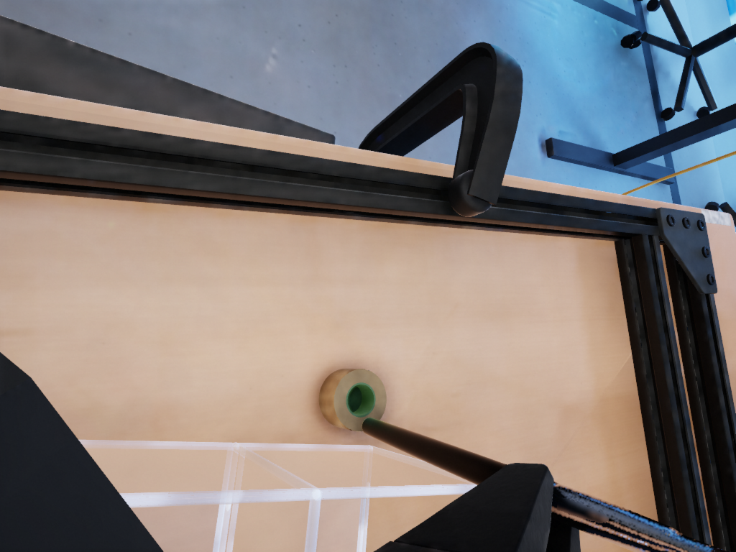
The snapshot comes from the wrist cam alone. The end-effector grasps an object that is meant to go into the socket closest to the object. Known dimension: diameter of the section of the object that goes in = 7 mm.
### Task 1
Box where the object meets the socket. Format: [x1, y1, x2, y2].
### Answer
[290, 360, 420, 490]
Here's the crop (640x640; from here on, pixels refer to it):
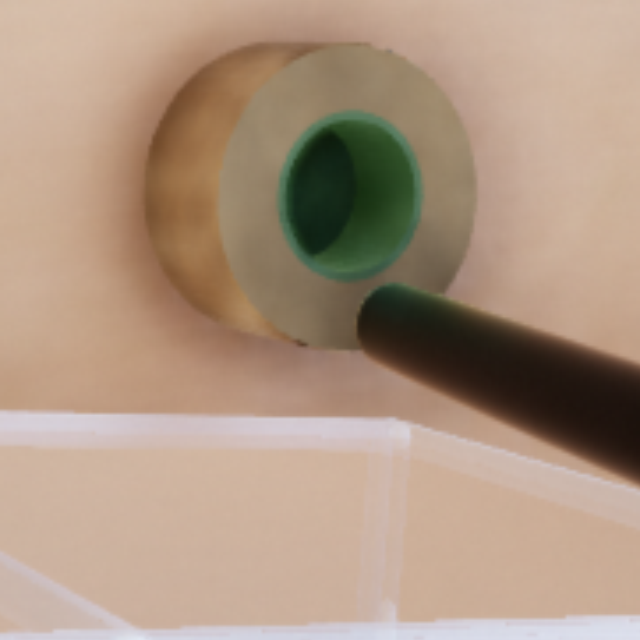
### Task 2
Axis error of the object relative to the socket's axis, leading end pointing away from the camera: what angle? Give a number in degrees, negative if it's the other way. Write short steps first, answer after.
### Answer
Leading end at (382, 320)
30 mm back along its center line: (582, 403)
If it were straight, that would be at (589, 366)
The difference has a component of 1.3 px toward the camera
At about 11.69 px/mm, that's 1.3 / 11.69 = 0.1 mm
Its rear end leans asin(0.1 / 30) = 0° that way
Answer: 0
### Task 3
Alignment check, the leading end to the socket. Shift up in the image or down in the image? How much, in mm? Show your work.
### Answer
Leading end at (382, 320), socket at (351, 195)
Gap along the axis ≈ 1.7 mm
Pushed straight in, it lands at (372, 318)
Its miss has a component of 117.6 px down in the image
Scale that way ≈ 12.55 px/mm
Offset = 117.6 / 12.55 = 9.4 mm
Answer: 9.4 mm up
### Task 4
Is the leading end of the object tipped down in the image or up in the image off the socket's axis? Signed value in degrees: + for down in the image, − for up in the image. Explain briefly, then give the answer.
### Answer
Leading end at (382, 320)
30 mm back along its center line: (582, 403)
If it were straight, that would be at (589, 366)
The difference has a component of 37.5 px down in the image
At about 14.89 px/mm, that's 37.5 / 14.89 = 2.5 mm
Its rear end leans asin(2.5 / 30) = 5° that way, so its leading end points up in the image
Answer: -5
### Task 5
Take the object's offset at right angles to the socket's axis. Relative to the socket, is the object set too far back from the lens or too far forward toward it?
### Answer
Too far back from the lens, 3.9 mm.
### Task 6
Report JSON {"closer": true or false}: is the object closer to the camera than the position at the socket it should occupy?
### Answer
{"closer": false}
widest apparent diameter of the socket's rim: 153 px
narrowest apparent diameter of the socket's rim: 129 px
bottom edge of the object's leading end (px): (374, 361)
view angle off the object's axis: 30 deg
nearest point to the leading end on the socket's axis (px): (361, 196)
